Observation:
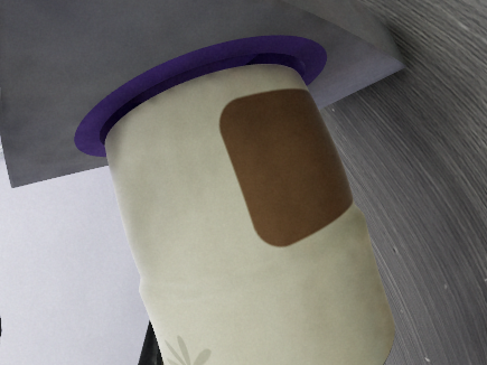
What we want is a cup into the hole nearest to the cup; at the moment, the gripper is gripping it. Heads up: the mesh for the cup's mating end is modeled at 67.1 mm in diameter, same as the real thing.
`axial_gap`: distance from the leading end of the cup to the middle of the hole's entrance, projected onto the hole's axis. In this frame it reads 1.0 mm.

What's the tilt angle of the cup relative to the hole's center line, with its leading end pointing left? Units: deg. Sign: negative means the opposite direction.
-1
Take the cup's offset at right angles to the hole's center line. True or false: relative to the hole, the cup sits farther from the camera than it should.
False
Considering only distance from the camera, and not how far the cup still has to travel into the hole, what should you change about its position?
Move it farther from the camera
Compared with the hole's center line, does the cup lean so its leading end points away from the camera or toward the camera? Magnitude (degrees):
0 degrees
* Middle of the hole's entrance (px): [205, 110]
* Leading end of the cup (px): [204, 110]
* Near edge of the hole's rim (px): [189, 69]
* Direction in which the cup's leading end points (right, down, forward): [-0.31, -0.95, 0.09]
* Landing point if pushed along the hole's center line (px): [203, 107]
